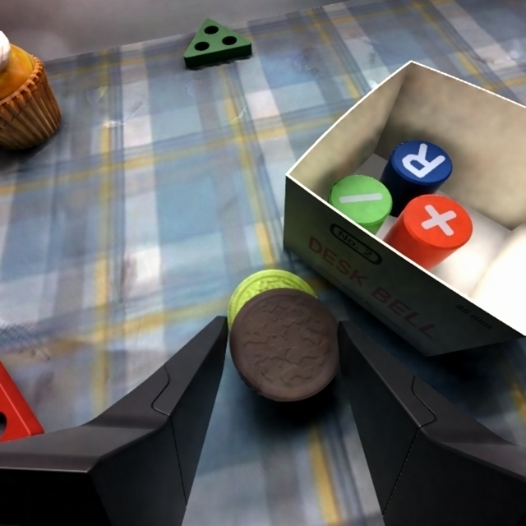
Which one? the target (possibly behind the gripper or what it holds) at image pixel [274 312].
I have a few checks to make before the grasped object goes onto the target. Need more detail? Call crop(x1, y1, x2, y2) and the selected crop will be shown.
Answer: crop(130, 210, 420, 500)
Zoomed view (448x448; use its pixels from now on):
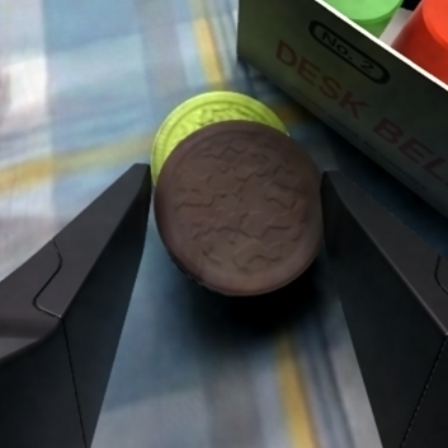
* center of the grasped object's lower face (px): (239, 204)
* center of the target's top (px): (223, 158)
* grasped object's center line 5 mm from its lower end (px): (240, 199)
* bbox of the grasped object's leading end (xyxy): [156, 128, 323, 296]
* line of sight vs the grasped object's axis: 15 deg
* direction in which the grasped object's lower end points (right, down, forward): [0.01, 0.51, 0.86]
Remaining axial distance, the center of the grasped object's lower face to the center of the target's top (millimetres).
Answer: Unclear from nearly end-on: probably 0 to 13 mm. A side view would settle it.
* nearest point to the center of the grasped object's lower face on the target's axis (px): (223, 149)
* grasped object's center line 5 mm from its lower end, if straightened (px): (239, 201)
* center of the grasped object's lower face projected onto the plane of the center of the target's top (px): (238, 209)
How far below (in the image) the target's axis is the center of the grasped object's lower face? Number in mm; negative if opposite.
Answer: +15.2
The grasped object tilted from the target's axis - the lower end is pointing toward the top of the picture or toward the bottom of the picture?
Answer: down
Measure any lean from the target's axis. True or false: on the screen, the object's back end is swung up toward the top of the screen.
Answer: True
